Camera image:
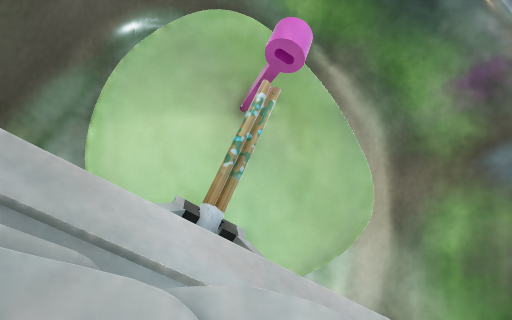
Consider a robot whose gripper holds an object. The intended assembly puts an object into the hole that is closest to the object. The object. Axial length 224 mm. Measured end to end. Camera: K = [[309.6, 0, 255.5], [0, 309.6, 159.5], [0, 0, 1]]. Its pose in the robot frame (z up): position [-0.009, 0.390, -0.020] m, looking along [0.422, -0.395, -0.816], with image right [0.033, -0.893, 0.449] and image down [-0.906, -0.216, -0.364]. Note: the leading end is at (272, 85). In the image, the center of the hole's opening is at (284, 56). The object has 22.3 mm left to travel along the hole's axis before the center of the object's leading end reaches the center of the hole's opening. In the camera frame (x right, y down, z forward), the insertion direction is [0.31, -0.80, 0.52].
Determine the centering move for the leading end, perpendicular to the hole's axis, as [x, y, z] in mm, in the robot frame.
[0.4, 1.3, 6.4]
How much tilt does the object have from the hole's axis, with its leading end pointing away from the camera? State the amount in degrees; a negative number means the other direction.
-9
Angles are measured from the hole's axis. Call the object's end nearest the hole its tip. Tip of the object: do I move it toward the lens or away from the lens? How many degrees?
Away from the lens, 9°
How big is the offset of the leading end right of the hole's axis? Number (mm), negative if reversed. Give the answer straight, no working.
0
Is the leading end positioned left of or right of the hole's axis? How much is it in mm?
0 mm
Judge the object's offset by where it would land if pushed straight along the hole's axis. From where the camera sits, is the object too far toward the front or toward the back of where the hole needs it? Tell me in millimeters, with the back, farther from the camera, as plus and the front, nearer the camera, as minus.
+7 mm
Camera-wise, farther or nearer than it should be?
Farther
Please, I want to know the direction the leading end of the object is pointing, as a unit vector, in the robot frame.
[0.94, -0.31, 0.16]
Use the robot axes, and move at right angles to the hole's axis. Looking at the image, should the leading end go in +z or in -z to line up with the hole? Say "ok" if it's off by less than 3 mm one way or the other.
+z
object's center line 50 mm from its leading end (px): (241, 148)
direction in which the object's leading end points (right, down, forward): [0.38, -0.84, 0.38]
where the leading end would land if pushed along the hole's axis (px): (281, 63)
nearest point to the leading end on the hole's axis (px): (275, 78)
